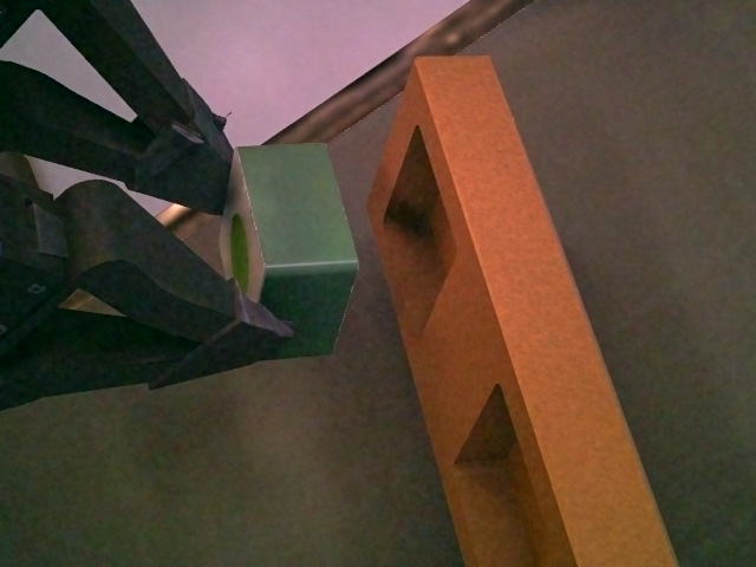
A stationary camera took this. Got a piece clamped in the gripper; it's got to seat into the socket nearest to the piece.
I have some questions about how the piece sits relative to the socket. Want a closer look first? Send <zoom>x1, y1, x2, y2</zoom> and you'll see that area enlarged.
<zoom>180, 60, 640, 520</zoom>
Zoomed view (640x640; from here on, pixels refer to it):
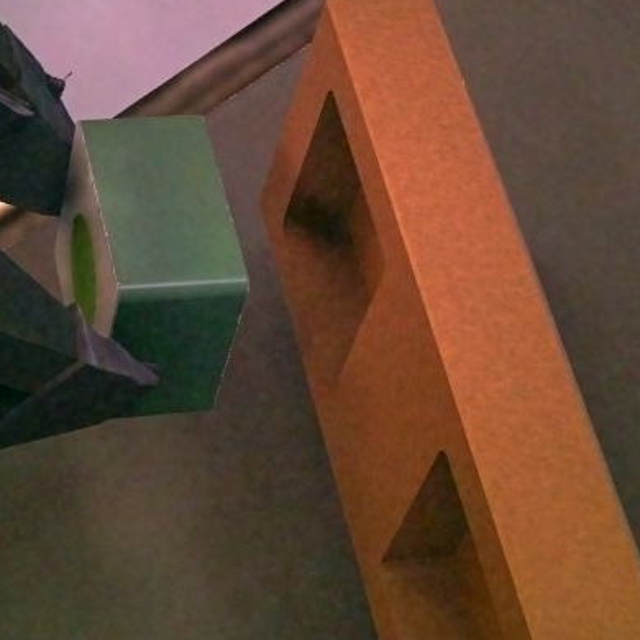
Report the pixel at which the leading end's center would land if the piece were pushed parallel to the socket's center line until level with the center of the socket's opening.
[325, 258]
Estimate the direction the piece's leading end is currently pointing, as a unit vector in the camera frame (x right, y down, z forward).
[0.95, -0.07, 0.29]
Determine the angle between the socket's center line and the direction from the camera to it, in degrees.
71°
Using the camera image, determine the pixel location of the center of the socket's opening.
[330, 243]
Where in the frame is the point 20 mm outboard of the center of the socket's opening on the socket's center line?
[218, 248]
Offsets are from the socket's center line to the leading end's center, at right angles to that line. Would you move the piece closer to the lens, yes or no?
Yes
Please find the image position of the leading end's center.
[207, 264]
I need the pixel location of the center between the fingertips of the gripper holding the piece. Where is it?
[122, 276]
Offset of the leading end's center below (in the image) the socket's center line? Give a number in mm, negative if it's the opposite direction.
2.5
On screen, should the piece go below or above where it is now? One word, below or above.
above
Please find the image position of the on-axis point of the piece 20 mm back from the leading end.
[92, 272]
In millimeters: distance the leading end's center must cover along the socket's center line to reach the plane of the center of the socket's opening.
21.3 mm
